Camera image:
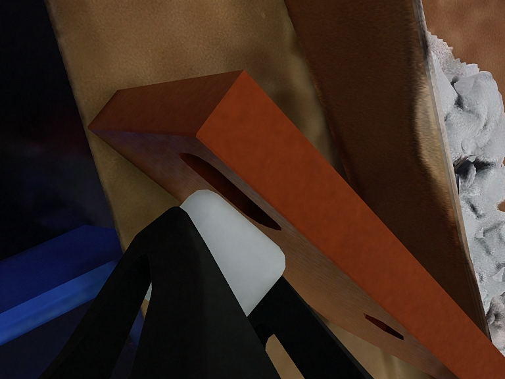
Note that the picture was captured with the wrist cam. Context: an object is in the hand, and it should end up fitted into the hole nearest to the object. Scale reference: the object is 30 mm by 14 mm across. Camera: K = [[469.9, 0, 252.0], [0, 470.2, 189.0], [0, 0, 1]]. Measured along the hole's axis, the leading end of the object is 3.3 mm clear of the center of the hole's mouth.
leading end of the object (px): x=248, y=220
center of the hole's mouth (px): x=231, y=193
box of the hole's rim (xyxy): [179, 152, 281, 230]
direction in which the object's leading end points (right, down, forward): [0.65, -0.76, 0.08]
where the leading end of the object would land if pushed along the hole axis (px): x=255, y=209
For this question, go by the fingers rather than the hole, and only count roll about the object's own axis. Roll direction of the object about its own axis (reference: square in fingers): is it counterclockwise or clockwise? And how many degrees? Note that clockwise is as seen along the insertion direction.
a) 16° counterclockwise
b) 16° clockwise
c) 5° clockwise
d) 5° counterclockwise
a
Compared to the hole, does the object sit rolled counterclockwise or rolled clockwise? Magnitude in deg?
17° counterclockwise
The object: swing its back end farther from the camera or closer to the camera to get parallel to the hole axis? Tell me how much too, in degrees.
9° closer
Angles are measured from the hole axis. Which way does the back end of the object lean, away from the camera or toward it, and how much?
Away from the camera, 9 degrees.
